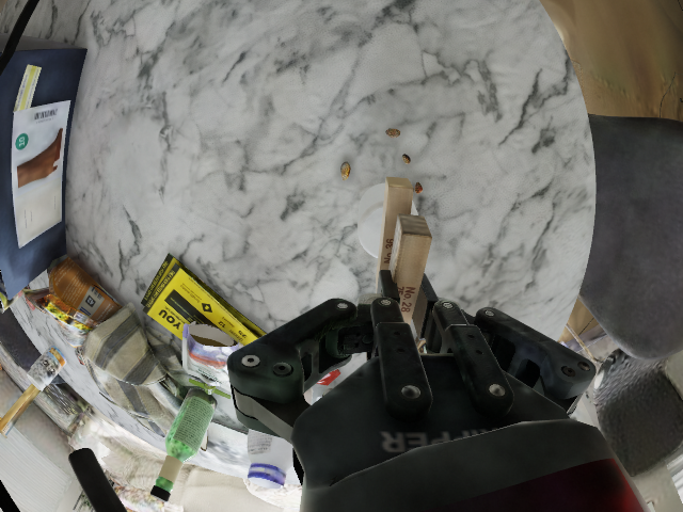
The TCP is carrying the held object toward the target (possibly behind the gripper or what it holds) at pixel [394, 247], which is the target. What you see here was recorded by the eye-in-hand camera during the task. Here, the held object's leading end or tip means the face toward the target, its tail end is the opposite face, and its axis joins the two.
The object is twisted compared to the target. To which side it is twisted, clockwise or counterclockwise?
Clockwise

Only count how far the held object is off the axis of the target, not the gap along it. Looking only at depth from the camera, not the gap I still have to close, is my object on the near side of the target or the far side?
It's on the far side.

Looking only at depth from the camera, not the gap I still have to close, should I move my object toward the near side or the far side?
Toward the near side.

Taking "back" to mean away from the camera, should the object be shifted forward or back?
forward

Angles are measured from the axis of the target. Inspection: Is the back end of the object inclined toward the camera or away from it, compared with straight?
The back end is inclined 3° away from the camera.

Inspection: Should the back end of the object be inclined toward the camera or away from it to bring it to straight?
The back end should be inclined 3° toward the camera.

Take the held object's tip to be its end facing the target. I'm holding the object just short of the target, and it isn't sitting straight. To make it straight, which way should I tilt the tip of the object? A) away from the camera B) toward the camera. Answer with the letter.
A
